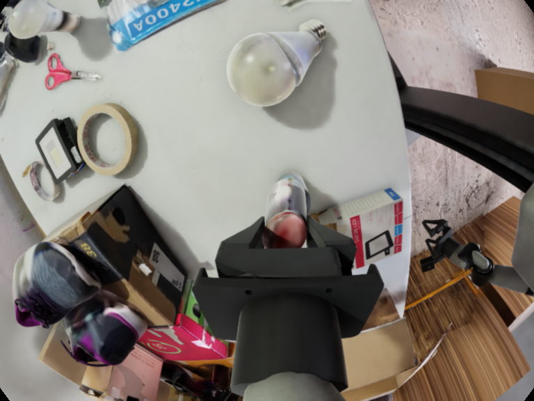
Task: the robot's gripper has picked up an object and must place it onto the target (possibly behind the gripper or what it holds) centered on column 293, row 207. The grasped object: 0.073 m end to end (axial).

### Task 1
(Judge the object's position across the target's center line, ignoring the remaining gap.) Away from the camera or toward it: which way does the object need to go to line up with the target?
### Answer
away
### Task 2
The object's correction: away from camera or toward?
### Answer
Away from the camera.
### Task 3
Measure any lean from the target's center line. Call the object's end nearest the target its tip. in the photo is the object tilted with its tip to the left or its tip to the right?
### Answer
right
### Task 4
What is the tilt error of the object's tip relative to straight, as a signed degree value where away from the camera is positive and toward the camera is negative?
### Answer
+3°
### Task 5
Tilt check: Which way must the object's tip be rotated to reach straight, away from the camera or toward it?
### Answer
The tip must be rotated 3° toward the camera.
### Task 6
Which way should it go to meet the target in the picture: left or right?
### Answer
Right
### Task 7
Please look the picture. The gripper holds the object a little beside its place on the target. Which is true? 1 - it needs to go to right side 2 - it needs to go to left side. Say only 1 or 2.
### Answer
1
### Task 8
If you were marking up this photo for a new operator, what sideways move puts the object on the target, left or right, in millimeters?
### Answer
Right, 6.1 mm
